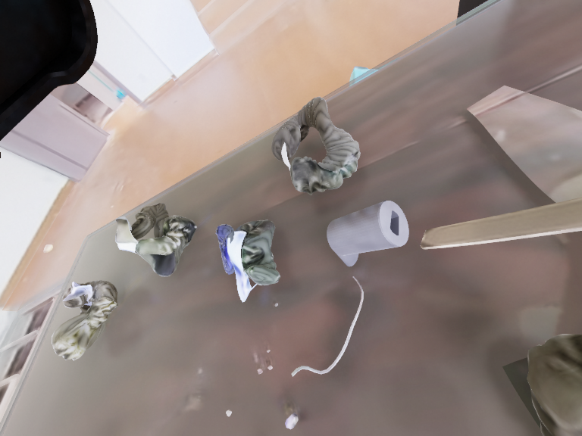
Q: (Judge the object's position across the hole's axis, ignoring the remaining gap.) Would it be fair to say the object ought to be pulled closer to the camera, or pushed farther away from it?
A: pushed
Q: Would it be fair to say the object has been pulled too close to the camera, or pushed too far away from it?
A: pulled
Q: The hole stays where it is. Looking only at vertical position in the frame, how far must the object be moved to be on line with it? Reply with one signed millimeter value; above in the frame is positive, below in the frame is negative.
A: +7 mm
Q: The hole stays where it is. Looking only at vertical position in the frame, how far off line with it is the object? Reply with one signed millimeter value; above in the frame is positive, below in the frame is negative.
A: -7 mm
